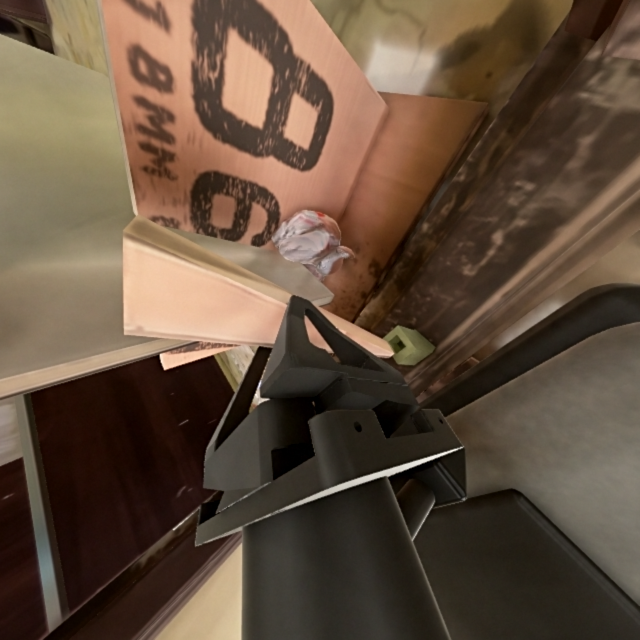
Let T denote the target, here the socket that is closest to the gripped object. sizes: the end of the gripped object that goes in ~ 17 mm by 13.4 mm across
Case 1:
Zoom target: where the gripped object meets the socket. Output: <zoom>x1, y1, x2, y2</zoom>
<zoom>320, 310, 420, 410</zoom>
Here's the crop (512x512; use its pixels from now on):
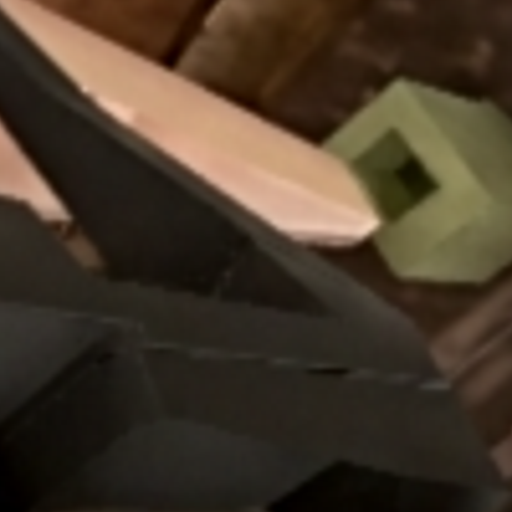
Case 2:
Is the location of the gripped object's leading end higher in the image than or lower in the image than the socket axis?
lower
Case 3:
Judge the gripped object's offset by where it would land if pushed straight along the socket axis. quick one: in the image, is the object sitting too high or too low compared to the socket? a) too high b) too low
b
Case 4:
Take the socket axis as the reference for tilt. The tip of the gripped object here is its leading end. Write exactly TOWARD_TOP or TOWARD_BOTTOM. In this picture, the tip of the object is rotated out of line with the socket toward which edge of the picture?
TOWARD_BOTTOM
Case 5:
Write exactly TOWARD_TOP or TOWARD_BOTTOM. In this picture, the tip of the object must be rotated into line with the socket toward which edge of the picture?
TOWARD_TOP
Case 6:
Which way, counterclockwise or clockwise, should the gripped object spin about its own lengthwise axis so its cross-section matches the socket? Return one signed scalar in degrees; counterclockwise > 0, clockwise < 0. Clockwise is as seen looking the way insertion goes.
0
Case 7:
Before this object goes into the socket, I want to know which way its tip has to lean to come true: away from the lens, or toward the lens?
Away from the lens
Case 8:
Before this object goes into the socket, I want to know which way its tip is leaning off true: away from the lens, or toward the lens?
Toward the lens
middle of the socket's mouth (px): (393, 174)
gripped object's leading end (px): (346, 202)
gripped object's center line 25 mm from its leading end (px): (276, 184)
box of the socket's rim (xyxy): [349, 125, 440, 225]
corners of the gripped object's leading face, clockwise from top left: (313, 183), (342, 159), (381, 222), (351, 246)
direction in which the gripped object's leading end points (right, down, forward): [0.78, 0.24, 0.58]
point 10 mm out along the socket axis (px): (370, 170)
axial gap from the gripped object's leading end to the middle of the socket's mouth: 17 mm
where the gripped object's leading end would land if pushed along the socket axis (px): (386, 208)
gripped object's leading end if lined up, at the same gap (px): (353, 167)
